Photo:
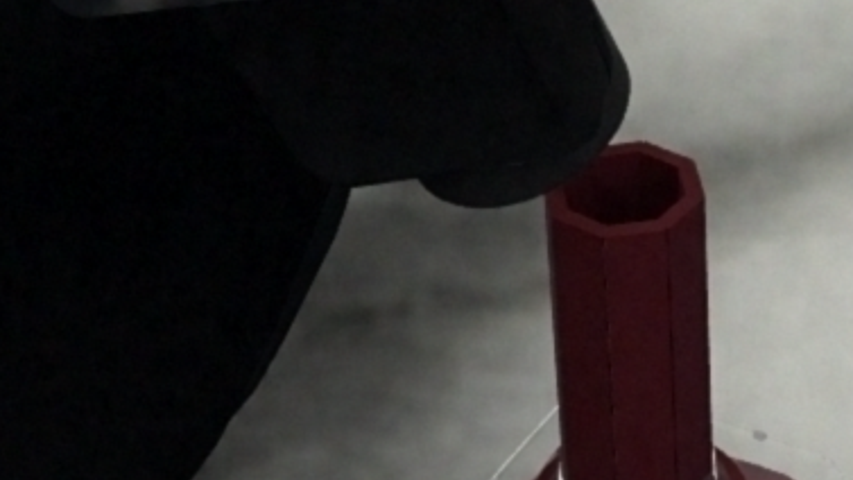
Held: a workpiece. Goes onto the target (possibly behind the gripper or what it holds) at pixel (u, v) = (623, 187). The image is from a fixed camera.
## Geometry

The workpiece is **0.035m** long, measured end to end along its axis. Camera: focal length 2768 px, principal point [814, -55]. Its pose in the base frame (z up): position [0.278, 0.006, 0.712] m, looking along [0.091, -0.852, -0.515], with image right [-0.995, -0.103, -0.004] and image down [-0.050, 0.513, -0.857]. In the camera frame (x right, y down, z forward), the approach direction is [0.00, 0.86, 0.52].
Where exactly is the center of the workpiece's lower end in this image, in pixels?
[520, 117]
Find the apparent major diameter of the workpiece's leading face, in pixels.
239
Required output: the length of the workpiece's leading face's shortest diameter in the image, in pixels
159
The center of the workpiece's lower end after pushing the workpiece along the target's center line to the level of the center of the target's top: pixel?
[531, 279]
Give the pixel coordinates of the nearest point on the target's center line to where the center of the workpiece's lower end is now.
[616, 30]
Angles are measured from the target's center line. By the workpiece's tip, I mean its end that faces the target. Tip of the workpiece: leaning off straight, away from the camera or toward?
Away
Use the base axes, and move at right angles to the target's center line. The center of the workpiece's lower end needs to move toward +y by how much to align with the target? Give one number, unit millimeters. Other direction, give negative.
-11.9
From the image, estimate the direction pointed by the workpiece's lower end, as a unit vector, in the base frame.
[-0.27, -0.25, -0.93]
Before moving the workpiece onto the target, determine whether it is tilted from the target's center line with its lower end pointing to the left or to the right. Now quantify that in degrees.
18° right
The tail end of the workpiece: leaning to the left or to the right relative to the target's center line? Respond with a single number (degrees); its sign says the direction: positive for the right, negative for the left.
-18
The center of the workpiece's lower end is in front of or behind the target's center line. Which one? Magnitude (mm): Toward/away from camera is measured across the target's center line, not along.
10.6 mm in front
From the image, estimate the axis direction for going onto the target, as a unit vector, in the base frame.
[0.00, 0.00, -1.00]
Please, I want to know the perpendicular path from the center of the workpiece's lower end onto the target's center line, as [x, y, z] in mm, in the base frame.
[-4.9, -11.9, 0.0]
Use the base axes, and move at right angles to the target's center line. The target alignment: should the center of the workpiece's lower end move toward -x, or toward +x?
-x
